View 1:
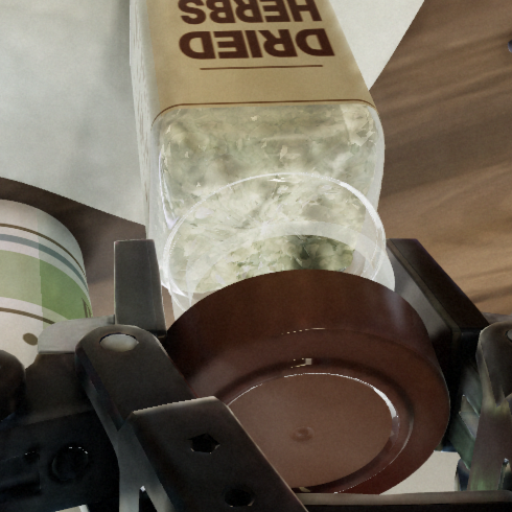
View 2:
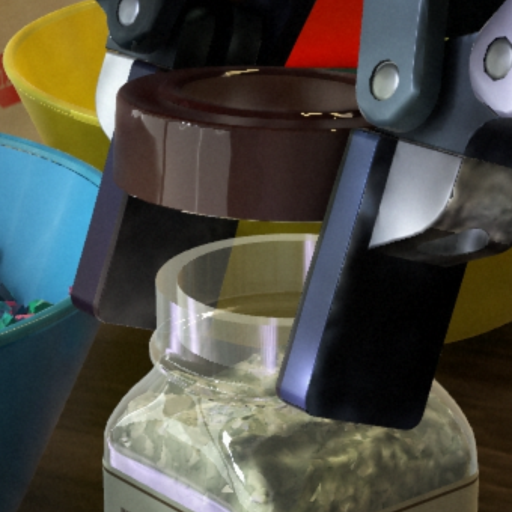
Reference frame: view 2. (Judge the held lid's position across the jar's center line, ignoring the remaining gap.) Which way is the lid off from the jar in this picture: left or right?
left
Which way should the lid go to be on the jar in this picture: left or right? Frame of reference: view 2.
right
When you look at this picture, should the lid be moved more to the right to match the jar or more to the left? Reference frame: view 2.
right
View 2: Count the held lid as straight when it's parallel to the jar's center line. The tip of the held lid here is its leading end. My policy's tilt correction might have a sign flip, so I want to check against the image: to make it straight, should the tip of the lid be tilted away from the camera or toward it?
The tip should be tilted away from the camera.
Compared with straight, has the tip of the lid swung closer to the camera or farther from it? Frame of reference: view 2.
closer
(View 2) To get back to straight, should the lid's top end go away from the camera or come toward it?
Toward
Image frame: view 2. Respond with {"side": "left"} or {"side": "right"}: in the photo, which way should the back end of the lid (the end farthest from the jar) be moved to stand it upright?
{"side": "left"}
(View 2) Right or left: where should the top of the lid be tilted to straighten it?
left
